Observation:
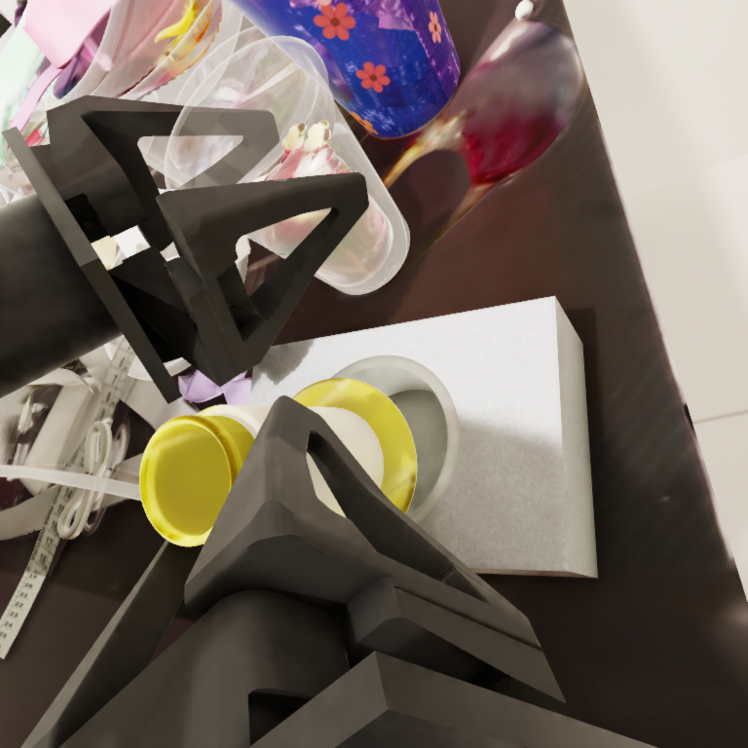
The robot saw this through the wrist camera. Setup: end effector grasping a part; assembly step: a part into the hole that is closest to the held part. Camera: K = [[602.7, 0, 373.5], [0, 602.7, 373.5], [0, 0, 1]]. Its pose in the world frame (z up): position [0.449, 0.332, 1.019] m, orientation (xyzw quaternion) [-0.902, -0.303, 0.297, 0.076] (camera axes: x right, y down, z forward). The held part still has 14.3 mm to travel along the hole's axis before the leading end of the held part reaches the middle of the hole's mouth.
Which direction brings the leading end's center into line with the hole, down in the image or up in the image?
up

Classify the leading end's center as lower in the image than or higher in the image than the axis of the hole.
lower

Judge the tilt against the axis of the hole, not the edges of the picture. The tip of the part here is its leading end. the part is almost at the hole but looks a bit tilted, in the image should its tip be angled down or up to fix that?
its tip should be angled down.

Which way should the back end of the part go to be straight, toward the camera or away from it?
Away from the camera, by 7°.

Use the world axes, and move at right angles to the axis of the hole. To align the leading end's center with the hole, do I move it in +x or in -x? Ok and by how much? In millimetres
3.5 mm -x

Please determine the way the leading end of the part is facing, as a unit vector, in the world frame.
[-0.17, 0.18, -0.97]

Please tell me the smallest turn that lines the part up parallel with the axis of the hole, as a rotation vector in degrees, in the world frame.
[-10, -10, 0]
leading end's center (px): (338, 464)
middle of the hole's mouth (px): (370, 444)
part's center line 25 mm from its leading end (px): (294, 468)
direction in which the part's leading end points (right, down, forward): [0.47, 0.08, 0.88]
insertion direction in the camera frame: [0.49, 0.32, 0.81]
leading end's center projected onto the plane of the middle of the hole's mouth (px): (360, 472)
